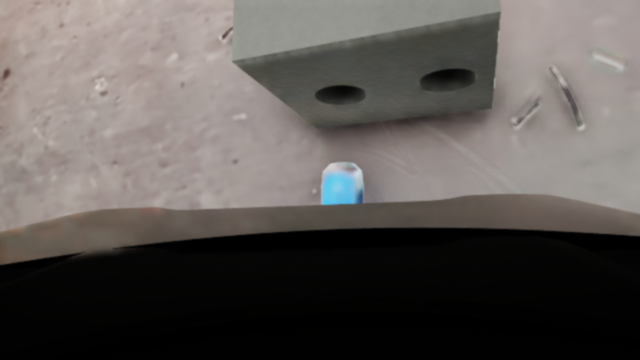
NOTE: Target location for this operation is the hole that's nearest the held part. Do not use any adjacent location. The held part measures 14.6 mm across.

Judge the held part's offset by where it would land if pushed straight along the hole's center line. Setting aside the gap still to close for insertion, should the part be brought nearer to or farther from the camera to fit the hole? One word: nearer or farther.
nearer

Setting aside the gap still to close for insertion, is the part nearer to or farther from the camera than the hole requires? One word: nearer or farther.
farther

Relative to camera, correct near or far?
Near
